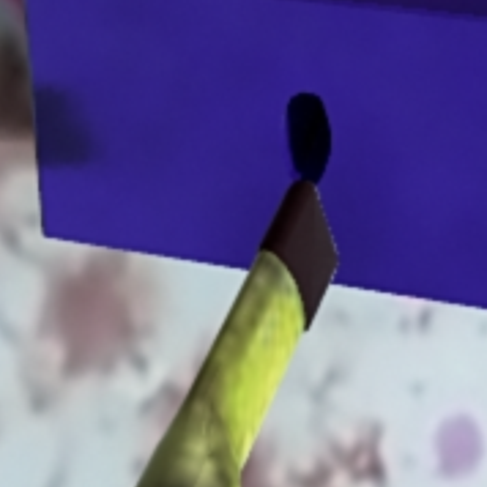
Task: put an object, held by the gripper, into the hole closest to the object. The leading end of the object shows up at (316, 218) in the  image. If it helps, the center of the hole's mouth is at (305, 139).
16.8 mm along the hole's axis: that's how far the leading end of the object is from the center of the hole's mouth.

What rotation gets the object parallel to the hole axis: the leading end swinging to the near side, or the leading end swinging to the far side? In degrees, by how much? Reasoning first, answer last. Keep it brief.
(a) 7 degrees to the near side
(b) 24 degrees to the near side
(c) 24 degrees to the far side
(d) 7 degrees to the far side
If it were straight, the object would be seen about 38° from end-on
It's seen about 45° from end-on
Its back end leans 45 - 38 = 7° to the far side, so its leading end points to the near side
Answer: d

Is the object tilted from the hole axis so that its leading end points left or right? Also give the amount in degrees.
Right, 4 degrees

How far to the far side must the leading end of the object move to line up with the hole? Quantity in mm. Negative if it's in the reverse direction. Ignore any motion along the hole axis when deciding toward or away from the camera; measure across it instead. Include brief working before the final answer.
Leading end at (316, 218), hole at (305, 139)
Gap along the axis ≈ 16.8 mm
Pushed straight in, it lands at (351, 117)
Its miss has a component of 36.4 px to the near side
Scale that way ≈ 8.41 px/mm
Offset = 36.4 / 8.41 = 4.3 mm
Answer: 4.3
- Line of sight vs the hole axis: 35 degrees
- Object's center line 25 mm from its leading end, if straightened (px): (250, 409)
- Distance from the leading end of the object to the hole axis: 5.5 mm
